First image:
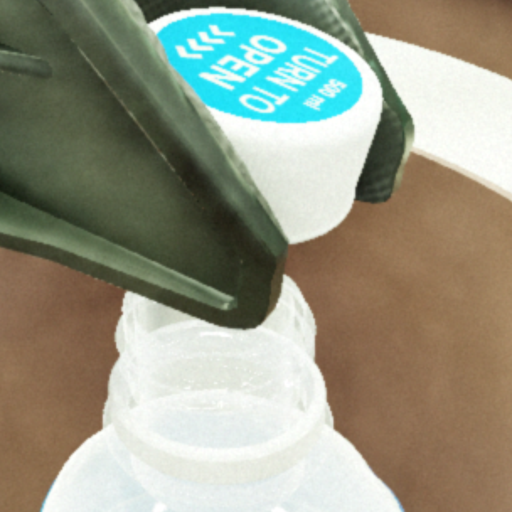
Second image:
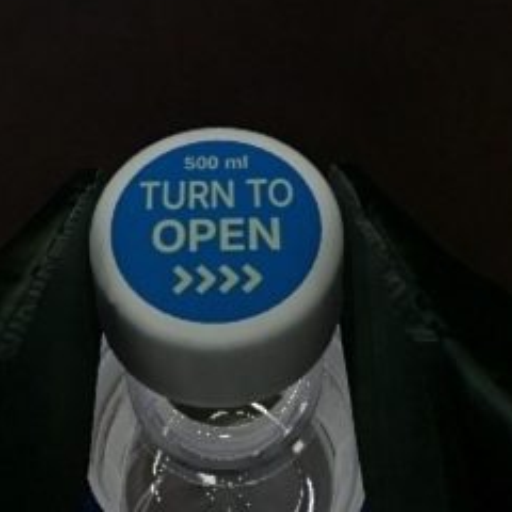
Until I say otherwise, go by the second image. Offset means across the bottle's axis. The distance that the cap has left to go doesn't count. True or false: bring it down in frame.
True

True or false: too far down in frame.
False

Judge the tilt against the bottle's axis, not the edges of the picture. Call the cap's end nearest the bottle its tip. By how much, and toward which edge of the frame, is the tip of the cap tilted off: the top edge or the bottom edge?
14° toward the bottom edge

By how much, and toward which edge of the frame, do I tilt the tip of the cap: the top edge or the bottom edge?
14° toward the top edge
